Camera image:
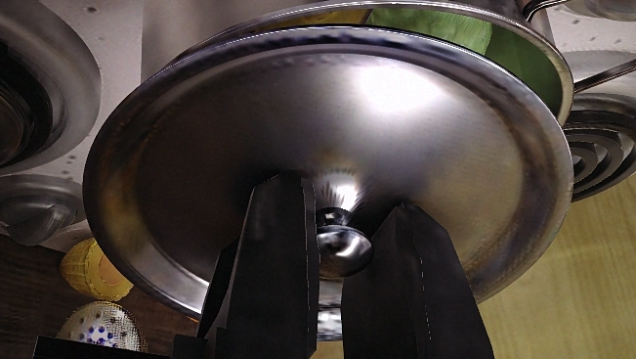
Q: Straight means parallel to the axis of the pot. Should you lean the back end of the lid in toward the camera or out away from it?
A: away
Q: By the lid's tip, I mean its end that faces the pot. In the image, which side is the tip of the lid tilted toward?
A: Right
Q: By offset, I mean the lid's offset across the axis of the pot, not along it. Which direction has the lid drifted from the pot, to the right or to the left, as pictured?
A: It has drifted to the left.
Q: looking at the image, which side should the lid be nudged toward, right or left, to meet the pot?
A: right
